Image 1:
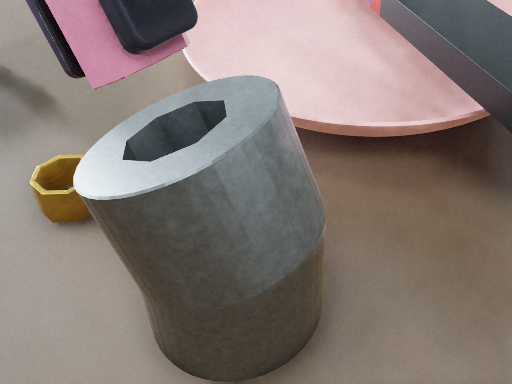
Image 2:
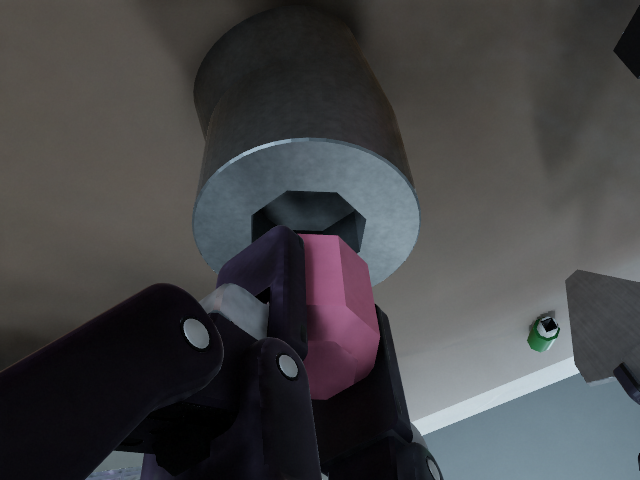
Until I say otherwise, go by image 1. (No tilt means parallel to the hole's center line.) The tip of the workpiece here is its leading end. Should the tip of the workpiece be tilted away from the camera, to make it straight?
Yes

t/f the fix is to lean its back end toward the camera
true

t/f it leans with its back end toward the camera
false

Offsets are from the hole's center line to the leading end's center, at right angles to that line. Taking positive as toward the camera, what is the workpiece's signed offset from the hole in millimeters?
-3 mm

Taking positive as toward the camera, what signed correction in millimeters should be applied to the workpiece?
+3 mm

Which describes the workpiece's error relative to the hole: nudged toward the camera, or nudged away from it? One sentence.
It's nudged away from the camera.
